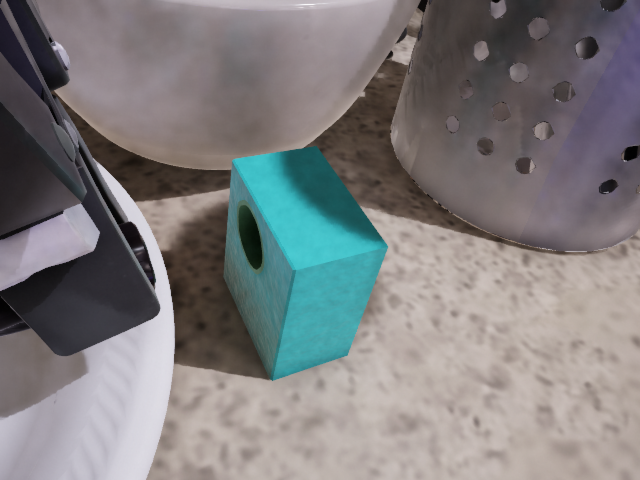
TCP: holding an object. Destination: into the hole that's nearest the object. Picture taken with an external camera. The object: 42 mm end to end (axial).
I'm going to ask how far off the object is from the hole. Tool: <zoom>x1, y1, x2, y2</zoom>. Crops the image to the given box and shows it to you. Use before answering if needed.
<zoom>90, 100, 350, 360</zoom>
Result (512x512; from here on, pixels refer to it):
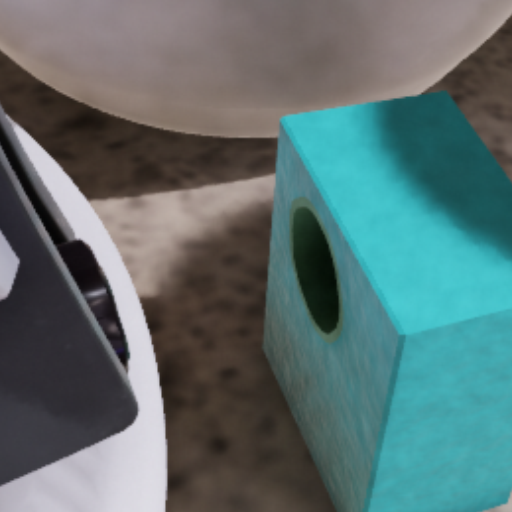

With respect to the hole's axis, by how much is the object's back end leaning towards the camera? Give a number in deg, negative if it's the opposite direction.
-4

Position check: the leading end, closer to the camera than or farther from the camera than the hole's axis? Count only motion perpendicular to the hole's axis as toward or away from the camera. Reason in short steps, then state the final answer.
Leading end at x=113, y=307, hole at x=314, y=270
Gap along the axis ≈ 27.9 mm
Pushed straight in, it lands at x=346, y=256
Its miss has a component of 34.0 px closer to the camera
Scale that way ≈ 2.5 px/mm
Offset = 34.0 / 2.5 = 13.6 mm
So: closer

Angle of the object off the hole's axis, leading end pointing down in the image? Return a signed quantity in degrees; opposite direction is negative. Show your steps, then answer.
Leading end at x=113, y=307
10 mm back along its center line: x=20, y=332
If it were straight, that would be at x=19, y=327
The difference has a component of 5.0 px down in the image
At about 9.29 px/mm, that's 5.0 / 9.29 = 0.5 mm
Its back end leans asin(0.5 / 10) = 3° that way, so its leading end points up in the image
So: -3

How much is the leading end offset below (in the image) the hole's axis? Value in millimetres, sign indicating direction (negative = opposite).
-0.8

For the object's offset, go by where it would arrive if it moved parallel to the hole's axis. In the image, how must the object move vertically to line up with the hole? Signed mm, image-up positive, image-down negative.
-0.8 mm
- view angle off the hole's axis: 72°
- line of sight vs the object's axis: 86°
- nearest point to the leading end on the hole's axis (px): x=100, y=317
